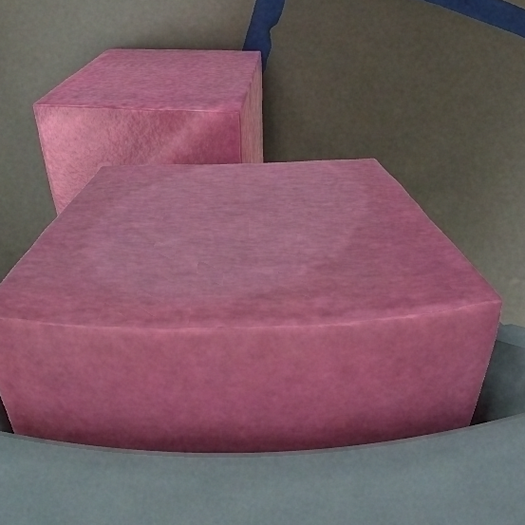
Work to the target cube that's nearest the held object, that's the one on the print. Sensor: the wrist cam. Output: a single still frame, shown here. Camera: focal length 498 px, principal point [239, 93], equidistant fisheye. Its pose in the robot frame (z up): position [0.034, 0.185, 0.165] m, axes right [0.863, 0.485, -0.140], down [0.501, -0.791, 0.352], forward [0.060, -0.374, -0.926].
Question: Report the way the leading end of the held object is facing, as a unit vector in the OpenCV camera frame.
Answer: [0.00, -0.15, 0.99]
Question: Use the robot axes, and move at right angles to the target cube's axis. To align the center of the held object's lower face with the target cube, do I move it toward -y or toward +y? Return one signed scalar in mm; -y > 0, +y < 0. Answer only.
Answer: 16.1
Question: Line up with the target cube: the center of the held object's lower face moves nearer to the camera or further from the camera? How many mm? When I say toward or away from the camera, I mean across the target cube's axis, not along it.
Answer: Further, 11.1 mm
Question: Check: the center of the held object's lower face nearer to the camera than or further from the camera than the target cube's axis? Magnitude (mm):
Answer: Nearer, 11.1 mm
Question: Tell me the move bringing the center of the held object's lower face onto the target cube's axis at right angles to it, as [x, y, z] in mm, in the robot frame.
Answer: [-28.7, -16.1, 0.0]
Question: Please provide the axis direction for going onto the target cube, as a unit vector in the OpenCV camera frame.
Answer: [0.14, -0.35, 0.93]
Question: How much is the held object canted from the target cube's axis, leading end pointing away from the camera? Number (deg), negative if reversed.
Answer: 14.2
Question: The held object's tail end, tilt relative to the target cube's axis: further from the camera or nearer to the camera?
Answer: Nearer
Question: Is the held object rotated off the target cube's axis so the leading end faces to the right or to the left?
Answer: Left
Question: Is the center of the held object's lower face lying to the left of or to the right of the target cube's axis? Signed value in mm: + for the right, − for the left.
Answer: 31.0
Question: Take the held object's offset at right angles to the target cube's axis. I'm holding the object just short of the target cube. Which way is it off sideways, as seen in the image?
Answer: Right.
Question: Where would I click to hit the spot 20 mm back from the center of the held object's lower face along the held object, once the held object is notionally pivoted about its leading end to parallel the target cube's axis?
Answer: [226, 350]
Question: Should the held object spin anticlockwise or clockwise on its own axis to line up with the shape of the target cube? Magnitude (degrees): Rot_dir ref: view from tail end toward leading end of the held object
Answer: Clockwise, 0.8 degrees
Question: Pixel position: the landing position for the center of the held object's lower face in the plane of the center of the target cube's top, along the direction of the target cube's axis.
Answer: [255, 214]
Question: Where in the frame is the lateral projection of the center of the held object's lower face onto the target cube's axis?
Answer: [104, 267]
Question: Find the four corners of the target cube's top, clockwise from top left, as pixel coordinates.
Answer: [31, 103], [241, 110], [246, 289], [68, 269]
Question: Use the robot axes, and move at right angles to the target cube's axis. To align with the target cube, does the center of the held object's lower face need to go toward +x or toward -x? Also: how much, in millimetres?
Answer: -x, 28.7 mm
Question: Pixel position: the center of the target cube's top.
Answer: [140, 203]
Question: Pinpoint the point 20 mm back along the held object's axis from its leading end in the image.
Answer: [240, 336]
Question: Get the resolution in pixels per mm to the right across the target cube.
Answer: 3.5
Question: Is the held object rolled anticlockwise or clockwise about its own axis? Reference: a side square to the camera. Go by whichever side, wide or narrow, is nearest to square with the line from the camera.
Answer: Anticlockwise
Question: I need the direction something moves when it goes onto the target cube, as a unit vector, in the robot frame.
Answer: [0.00, 0.00, -1.00]
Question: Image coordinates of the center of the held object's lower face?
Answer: [240, 285]
